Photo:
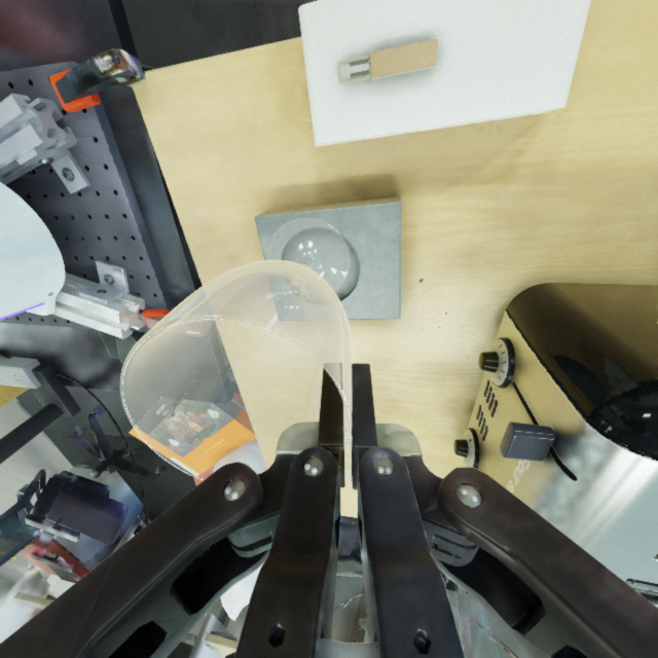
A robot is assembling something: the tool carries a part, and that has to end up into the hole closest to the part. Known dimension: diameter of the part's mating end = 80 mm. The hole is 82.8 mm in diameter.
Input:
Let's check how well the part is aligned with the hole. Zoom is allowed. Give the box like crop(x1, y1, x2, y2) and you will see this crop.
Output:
crop(60, 90, 460, 490)
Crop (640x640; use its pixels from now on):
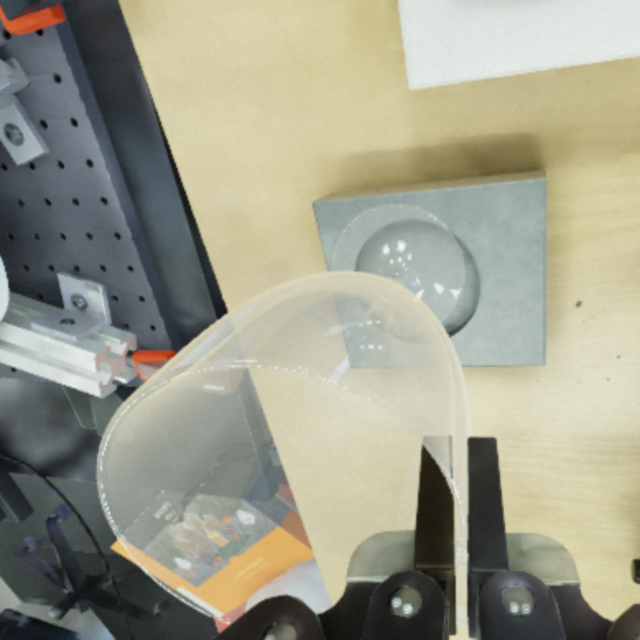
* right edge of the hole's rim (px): x=480, y=290
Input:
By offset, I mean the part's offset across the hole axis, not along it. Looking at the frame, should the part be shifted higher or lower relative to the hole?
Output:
Lower
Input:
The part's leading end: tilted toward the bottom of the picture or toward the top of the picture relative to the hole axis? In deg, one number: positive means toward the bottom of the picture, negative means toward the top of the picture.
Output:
+4
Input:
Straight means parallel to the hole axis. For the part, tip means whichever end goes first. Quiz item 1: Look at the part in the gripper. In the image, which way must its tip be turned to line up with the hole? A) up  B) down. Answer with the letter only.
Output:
A
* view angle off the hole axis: 23 degrees
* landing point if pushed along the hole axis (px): x=403, y=266
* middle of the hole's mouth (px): x=415, y=286
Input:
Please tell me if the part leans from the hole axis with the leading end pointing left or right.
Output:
left
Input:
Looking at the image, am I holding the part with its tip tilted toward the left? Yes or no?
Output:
Yes
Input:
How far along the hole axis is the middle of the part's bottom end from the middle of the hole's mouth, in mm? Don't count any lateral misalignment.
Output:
Hard to tell from this far: probably 0 to 29 mm. A closer look would settle it.
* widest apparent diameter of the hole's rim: 130 px
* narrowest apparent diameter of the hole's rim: 120 px
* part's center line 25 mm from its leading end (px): x=393, y=285
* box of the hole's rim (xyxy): [354, 219, 480, 343]
